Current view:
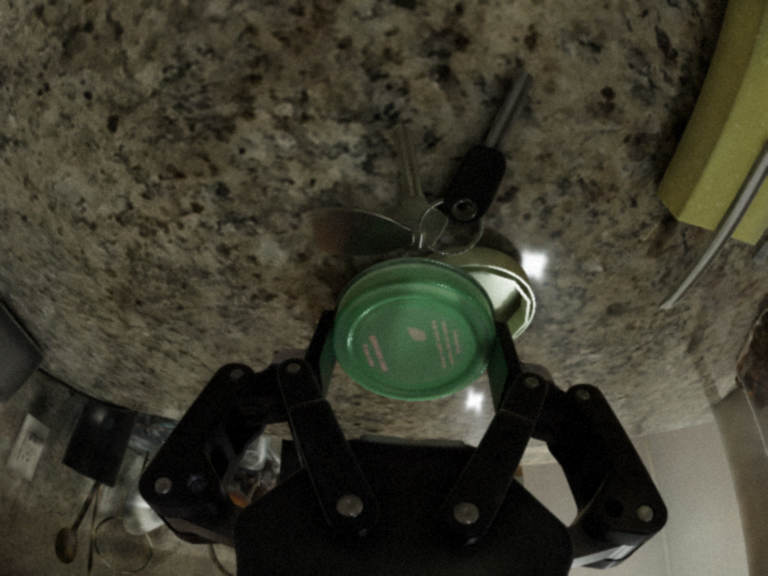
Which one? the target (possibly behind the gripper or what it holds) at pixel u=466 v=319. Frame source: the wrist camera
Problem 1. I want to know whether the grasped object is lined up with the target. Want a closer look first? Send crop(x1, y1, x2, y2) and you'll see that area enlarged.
crop(210, 90, 600, 480)
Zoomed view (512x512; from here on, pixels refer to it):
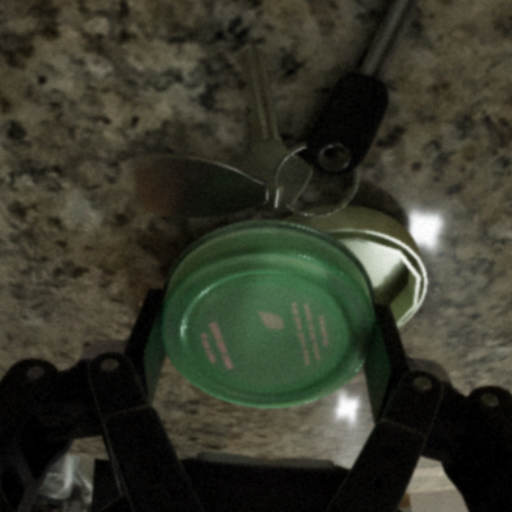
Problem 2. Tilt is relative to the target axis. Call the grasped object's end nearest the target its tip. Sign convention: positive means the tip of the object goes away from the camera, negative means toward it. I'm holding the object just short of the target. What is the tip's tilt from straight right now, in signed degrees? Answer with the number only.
12.4
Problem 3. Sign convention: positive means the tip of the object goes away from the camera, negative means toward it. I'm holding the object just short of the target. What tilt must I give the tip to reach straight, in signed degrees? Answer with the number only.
-12.4
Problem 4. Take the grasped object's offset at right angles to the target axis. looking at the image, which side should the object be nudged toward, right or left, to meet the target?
right
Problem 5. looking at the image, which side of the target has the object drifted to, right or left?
left
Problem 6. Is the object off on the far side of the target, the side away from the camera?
No
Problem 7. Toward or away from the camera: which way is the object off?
Toward the camera
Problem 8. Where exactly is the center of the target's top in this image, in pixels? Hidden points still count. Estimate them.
[336, 301]
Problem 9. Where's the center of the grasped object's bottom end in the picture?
[268, 312]
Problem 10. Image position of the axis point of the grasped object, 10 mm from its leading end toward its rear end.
[267, 332]
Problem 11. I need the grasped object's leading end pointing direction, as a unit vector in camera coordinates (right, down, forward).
[0.09, -0.56, 0.83]
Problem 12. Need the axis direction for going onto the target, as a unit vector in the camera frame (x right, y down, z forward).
[0.05, -0.72, 0.69]
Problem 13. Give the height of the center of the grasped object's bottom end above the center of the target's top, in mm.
8.4
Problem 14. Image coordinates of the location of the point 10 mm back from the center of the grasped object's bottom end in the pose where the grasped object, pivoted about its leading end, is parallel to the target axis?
[267, 336]
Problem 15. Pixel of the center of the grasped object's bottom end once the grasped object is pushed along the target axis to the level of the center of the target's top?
[268, 293]
